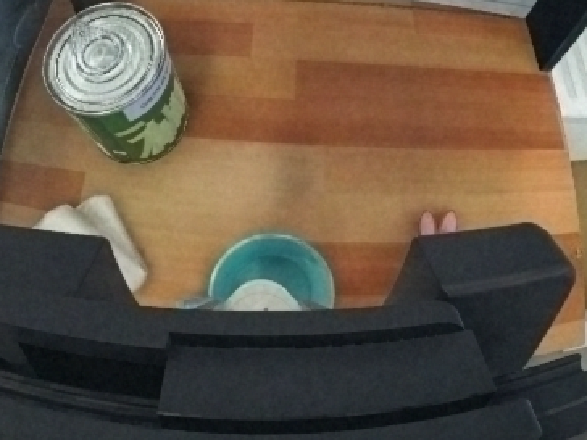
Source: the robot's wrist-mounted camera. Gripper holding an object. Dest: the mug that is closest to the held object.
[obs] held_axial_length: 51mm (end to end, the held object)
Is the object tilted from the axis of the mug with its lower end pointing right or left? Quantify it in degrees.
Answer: Can't tell exactly from this view: somewhere between 26° left and 55° right. I'd look again from closer, or from another side.
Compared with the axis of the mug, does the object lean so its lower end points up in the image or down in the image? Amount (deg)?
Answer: Can't tell exactly from this view: probably between 49° up and 36° down. I'd look again from closer, or from another side.
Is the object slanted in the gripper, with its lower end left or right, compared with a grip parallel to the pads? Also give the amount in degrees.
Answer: Can't tell exactly from this view: somewhere between 12° left and 67° right. I'd look again from closer, or from another side.
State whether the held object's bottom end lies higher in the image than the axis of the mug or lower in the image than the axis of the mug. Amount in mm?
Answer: lower, 8 mm
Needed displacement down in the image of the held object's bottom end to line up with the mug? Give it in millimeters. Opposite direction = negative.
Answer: -8
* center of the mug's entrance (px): (271,293)
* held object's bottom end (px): (261,310)
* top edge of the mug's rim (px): (271,236)
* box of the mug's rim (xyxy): [212, 236, 331, 350]
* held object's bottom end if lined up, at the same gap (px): (271,293)
